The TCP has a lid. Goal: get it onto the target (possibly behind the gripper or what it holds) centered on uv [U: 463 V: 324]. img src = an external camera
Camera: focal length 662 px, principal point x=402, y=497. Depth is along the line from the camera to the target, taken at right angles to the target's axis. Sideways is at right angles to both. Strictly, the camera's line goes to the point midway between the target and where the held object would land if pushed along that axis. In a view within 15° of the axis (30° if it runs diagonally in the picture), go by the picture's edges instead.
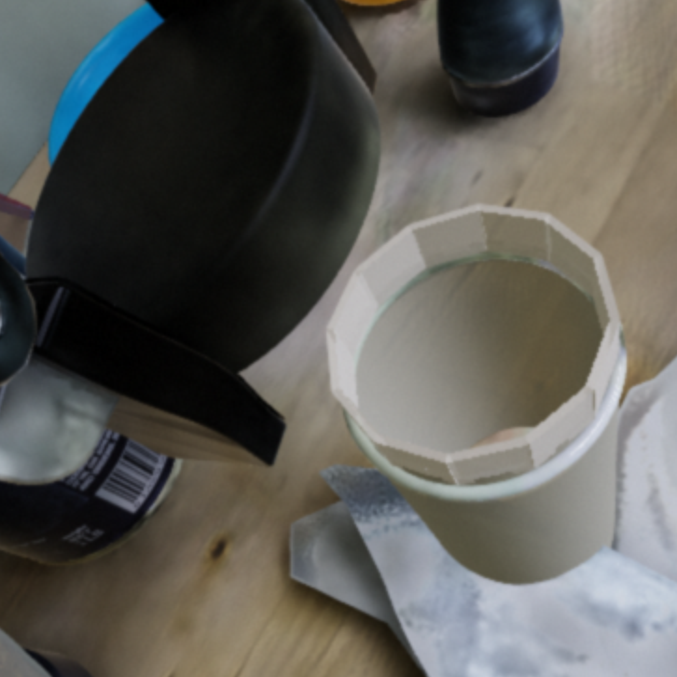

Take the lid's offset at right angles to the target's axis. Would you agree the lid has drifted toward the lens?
No

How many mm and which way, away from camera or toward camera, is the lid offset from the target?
19.1 mm away from the camera.

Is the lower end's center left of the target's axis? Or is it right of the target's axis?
left

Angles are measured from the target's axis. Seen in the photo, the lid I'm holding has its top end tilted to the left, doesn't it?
Yes

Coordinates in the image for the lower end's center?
x=228, y=223

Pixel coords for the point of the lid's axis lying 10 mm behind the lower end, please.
x=170, y=174

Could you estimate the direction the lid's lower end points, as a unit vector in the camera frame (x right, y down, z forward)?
[0.50, 0.26, 0.82]

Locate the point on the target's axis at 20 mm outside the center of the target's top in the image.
x=433, y=233

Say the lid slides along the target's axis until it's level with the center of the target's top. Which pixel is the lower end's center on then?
x=290, y=310

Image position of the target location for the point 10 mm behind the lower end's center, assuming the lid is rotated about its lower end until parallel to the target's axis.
x=187, y=166

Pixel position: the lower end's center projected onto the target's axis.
x=432, y=230
